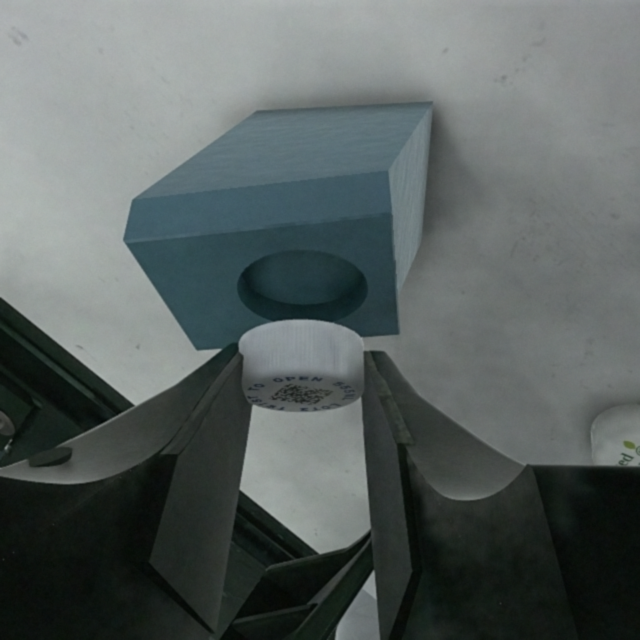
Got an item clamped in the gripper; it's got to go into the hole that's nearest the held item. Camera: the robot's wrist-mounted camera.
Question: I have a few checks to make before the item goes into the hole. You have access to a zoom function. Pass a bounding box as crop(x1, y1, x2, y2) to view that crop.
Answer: crop(210, 210, 470, 470)
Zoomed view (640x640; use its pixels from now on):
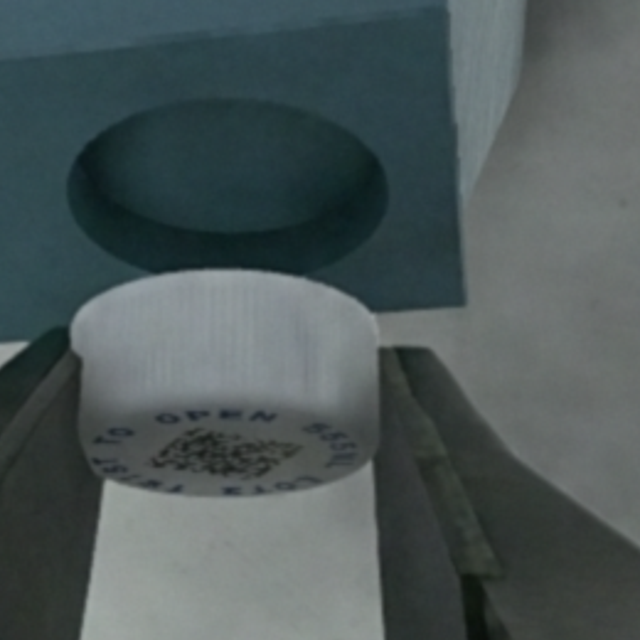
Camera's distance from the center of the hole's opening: 15.7 cm
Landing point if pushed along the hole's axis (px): [227, 179]
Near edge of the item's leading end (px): [225, 268]
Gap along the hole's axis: 19.0 mm
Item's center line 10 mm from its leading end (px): [224, 430]
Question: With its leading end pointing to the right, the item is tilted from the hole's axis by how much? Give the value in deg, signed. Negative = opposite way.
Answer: 0
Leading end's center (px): [224, 334]
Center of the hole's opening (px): [228, 200]
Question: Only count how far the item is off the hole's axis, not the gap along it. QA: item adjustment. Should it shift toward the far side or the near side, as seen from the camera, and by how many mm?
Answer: Far side, 3.8 mm
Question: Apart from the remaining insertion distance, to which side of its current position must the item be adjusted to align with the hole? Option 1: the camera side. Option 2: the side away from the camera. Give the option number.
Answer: 2
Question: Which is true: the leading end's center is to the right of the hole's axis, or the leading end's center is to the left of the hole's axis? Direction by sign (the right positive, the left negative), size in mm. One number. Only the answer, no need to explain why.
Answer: -0.1
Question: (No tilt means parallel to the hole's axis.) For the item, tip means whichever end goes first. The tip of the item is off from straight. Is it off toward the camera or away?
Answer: toward
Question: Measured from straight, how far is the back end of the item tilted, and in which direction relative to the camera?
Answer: 7°, away from the camera
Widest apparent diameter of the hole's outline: 323 px
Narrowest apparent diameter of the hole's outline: 186 px
